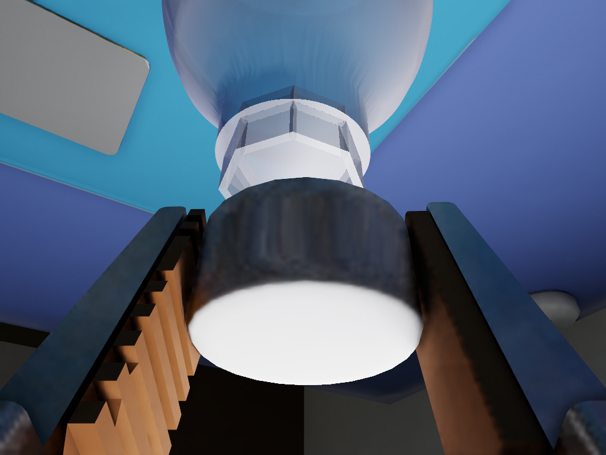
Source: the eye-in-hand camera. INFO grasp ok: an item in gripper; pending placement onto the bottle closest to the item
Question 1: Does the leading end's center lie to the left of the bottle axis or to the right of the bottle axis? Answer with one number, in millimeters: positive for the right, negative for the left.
2.3
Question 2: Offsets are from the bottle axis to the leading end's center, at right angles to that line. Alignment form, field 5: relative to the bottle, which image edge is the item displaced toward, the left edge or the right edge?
Right edge
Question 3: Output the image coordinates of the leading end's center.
(305, 244)
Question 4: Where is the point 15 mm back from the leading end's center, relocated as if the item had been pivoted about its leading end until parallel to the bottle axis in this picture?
(305, 338)
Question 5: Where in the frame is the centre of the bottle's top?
(292, 191)
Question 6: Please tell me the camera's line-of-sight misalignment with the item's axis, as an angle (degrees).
53°
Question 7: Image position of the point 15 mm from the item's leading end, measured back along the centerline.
(304, 338)
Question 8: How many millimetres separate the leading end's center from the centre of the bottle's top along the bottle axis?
12.4 mm
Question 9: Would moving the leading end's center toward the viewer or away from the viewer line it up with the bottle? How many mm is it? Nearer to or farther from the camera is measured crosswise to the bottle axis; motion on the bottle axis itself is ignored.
Away, 1.6 mm
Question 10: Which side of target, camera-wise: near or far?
Near.
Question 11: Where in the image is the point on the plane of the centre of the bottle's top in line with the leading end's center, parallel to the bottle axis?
(305, 184)
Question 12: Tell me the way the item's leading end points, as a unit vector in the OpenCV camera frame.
[0.01, -0.78, 0.63]
